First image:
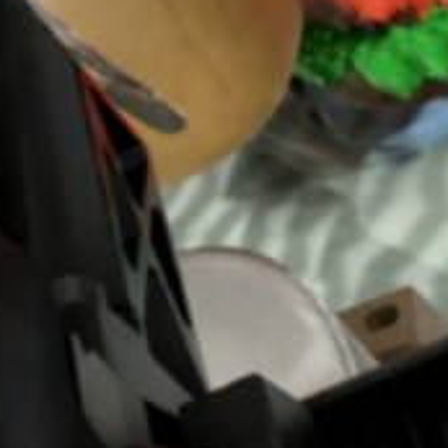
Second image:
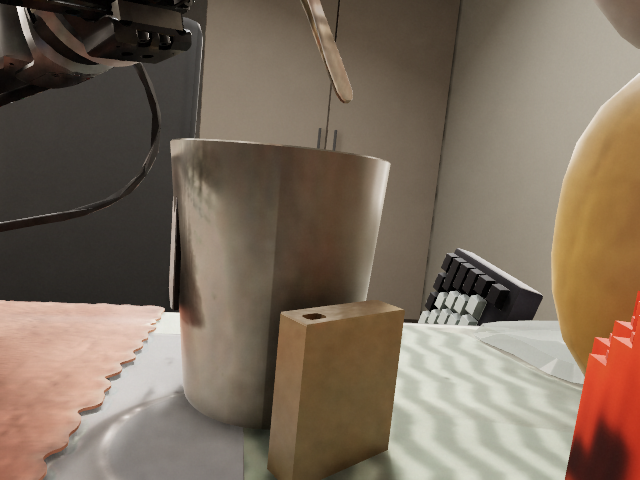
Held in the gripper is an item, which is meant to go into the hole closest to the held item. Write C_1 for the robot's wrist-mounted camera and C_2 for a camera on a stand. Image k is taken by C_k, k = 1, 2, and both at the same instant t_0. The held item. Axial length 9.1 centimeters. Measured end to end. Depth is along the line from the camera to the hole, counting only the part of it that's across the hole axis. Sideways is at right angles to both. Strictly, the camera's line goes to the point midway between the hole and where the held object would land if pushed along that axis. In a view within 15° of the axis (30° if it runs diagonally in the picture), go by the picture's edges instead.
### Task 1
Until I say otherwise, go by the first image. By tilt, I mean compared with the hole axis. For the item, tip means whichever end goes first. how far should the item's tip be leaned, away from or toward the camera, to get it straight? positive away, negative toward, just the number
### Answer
-27.7°

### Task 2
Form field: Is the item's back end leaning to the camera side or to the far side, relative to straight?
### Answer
The back end leans 27.7° to the camera side.

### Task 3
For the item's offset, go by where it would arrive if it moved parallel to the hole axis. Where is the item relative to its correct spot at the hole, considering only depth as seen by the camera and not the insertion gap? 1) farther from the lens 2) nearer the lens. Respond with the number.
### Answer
1

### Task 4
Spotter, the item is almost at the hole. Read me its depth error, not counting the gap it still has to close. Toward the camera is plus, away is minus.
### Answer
-3.8 mm

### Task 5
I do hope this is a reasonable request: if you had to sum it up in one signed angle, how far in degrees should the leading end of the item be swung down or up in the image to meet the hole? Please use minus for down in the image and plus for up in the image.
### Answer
-4.5°

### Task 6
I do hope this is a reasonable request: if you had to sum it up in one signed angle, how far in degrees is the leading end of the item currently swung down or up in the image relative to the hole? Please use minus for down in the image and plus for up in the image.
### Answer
+4.5°
